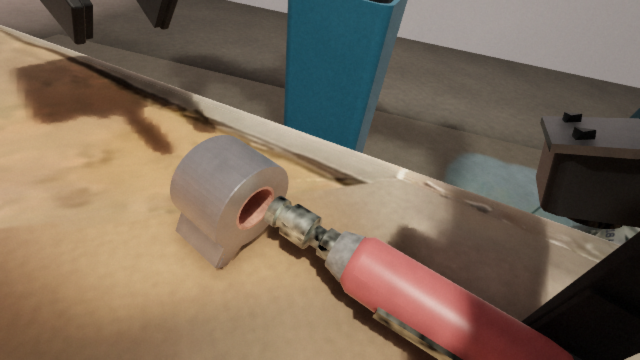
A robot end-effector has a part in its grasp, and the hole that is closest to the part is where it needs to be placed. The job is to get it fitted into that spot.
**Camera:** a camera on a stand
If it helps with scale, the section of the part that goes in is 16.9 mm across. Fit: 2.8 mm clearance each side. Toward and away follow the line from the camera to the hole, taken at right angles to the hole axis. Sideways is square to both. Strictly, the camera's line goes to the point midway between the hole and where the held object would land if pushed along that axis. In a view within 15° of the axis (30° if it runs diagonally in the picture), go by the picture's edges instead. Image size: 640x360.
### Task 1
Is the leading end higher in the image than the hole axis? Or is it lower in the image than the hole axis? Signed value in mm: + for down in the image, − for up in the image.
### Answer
-5

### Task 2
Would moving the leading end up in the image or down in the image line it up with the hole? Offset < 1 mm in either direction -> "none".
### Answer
Down

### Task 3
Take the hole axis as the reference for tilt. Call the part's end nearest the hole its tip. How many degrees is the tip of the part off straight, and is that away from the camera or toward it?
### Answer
2°, toward the camera

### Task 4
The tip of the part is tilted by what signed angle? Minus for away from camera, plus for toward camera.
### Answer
+2°

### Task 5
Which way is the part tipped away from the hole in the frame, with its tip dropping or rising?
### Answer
dropping

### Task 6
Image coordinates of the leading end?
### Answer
[272, 208]

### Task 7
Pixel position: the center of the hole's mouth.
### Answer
[256, 208]

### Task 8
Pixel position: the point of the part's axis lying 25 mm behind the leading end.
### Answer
[314, 234]

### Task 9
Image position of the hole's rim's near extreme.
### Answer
[246, 201]

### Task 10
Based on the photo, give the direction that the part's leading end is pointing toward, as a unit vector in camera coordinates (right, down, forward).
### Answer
[-0.83, -0.46, 0.32]

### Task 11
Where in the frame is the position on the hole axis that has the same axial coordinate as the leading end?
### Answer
[266, 216]

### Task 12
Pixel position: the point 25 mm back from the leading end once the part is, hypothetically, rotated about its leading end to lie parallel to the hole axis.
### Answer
[311, 236]

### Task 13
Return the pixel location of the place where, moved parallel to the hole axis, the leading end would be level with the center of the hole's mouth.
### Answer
[262, 200]
